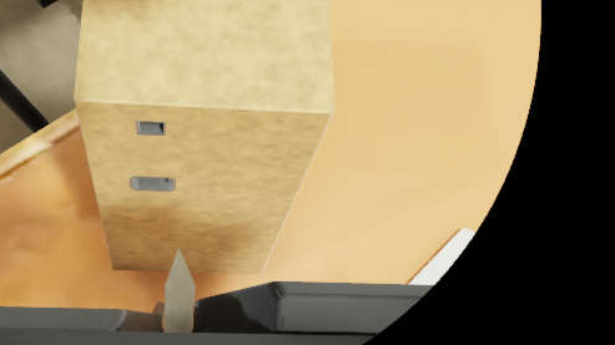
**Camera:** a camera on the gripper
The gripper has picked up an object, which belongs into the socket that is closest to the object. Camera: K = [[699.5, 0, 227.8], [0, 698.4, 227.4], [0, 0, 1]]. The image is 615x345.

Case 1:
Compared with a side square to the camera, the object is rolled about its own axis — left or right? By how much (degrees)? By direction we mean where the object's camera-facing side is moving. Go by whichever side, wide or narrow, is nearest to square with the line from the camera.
left, 2°
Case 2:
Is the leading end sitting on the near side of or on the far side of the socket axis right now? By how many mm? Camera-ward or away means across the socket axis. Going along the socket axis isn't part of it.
far side, 3.0 mm
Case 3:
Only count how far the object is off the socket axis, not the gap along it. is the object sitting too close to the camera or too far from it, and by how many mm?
too far from the camera, 3.0 mm
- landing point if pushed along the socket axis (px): [180, 191]
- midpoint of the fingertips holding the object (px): [177, 343]
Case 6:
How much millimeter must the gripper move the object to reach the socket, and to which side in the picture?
5.9 mm to the left
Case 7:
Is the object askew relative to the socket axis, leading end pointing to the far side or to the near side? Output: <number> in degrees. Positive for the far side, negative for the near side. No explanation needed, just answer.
0
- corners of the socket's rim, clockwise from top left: [132, 177], [172, 178], [172, 190], [133, 189]
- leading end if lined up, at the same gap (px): [150, 241]
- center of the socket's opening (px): [152, 184]
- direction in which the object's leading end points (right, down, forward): [0.00, -0.94, 0.35]
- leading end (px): [179, 247]
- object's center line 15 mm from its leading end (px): [177, 319]
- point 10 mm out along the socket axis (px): [150, 229]
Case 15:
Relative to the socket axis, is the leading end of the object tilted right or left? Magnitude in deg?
0°
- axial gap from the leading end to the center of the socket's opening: 12.7 mm
